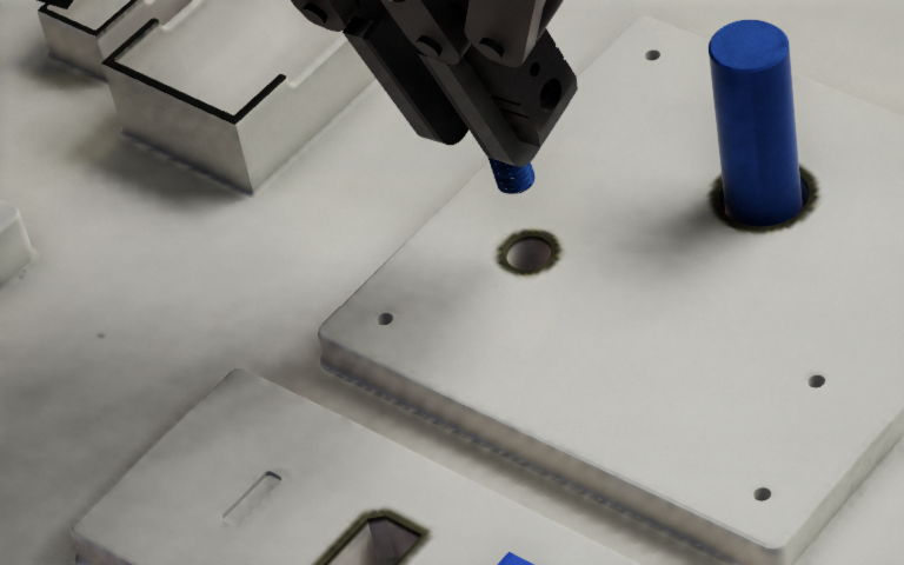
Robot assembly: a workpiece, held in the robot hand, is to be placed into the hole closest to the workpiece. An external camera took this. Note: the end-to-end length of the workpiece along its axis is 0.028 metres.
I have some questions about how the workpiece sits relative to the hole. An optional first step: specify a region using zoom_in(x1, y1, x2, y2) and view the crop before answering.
zoom_in(430, 100, 610, 280)
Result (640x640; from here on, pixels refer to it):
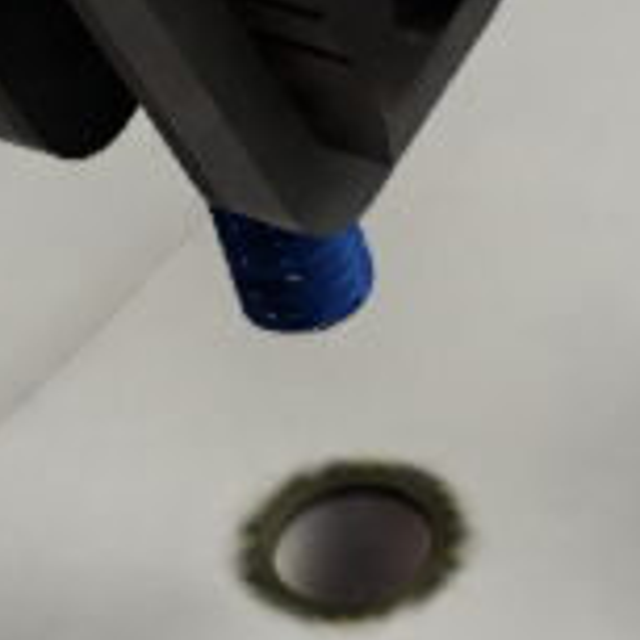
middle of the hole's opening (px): [351, 541]
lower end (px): [309, 291]
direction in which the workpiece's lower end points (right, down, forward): [0.23, 0.69, 0.68]
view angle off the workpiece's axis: 48.1°
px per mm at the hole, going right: 17.8
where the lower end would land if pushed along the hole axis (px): [347, 520]

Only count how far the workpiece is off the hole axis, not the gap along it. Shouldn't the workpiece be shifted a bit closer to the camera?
Yes

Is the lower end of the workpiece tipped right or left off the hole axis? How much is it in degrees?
5.8° right
